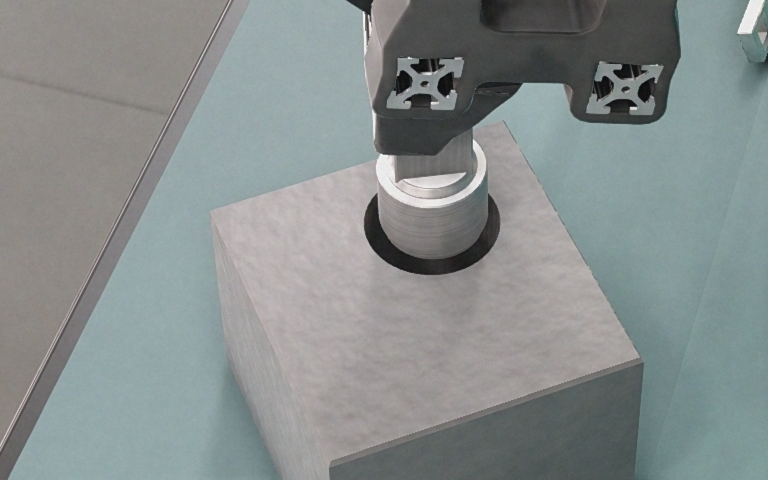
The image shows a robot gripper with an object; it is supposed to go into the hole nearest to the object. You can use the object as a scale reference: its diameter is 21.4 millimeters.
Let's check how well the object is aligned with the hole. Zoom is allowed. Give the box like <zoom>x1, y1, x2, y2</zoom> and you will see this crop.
<zoom>310, 110, 530, 330</zoom>
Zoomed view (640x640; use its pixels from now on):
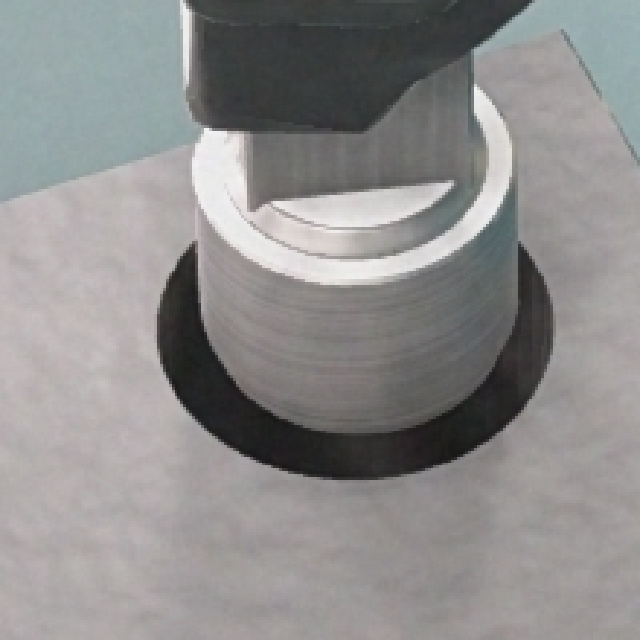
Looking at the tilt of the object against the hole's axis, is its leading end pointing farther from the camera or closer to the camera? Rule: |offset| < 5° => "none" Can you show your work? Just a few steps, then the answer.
If it were straight, the object would be seen about 40° from end-on
It's seen about 41° from end-on
Its upper end leans 41 - 40 = 1° farther from the camera, so its leading end points closer to the camera
=> none
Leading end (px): [360, 326]
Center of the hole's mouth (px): [355, 326]
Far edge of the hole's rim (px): [352, 177]
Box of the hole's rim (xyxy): [156, 177, 554, 480]
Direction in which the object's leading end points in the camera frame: [0.04, 0.65, 0.76]
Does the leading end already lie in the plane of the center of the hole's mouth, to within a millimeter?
Yes
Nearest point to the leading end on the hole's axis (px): [355, 323]
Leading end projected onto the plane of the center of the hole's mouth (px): [360, 329]
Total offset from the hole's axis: 0.4 mm
